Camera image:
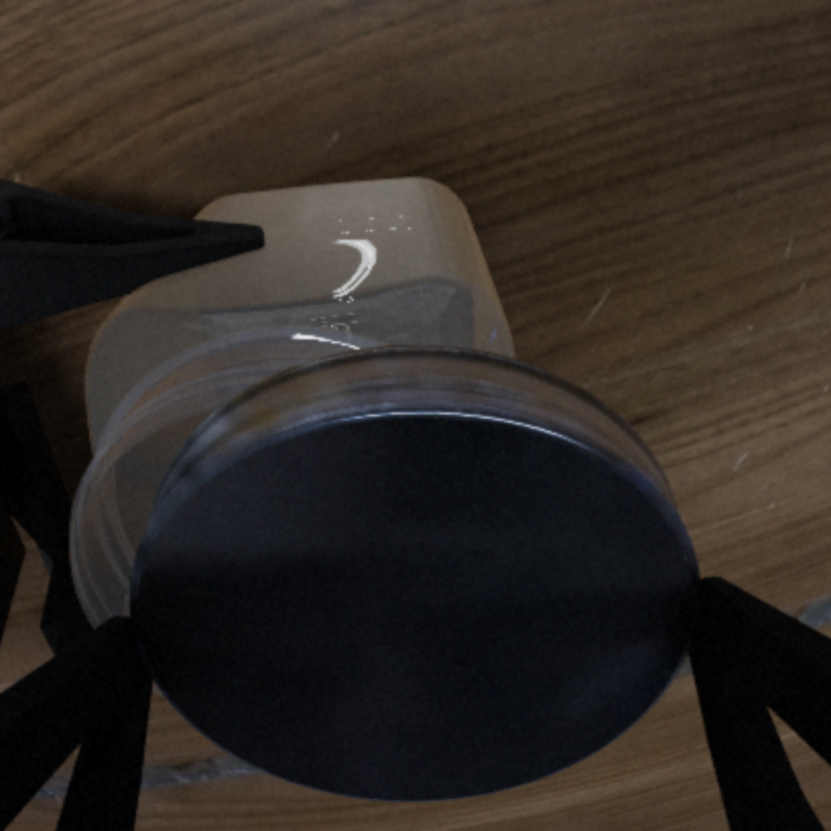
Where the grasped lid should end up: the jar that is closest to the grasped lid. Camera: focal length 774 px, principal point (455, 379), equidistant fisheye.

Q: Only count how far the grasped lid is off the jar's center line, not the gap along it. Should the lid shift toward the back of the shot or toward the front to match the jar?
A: Toward the back
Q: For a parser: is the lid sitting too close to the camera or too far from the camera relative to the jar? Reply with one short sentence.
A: It is too close to the camera.
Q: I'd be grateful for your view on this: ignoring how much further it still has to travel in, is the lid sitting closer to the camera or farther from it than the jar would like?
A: closer
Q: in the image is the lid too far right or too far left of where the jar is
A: too far right
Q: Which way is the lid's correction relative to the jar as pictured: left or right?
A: Left
